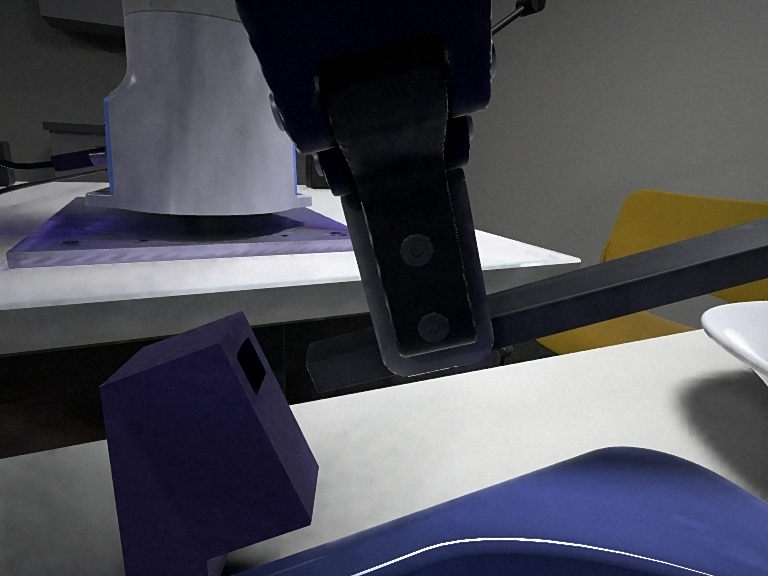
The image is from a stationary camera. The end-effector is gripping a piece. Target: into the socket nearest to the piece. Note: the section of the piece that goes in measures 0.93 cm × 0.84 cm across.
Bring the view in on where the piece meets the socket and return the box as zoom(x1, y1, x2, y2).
zoom(210, 280, 380, 450)
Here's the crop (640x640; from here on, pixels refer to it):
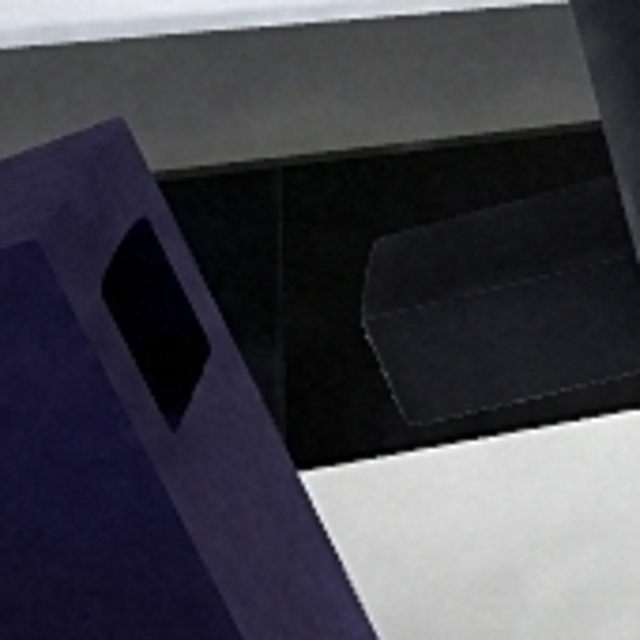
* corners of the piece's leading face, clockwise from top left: (369, 233), (416, 345), (406, 433), (356, 317)
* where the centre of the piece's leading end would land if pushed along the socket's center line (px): (181, 405)
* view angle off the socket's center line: 68.9°
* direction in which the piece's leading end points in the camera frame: [-0.96, 0.27, 0.07]

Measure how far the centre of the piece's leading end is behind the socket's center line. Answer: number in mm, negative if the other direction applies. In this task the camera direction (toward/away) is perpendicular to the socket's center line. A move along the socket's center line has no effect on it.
-0.8

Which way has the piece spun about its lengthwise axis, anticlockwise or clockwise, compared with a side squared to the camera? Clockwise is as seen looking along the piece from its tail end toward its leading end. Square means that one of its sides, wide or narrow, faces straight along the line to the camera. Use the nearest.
anticlockwise

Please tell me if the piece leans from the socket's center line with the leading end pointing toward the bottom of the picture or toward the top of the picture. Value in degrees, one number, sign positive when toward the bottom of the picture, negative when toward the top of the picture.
-4.6

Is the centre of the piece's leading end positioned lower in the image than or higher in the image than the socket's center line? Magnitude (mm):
lower, 5.3 mm
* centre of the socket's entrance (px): (157, 318)
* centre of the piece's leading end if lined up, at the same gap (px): (361, 244)
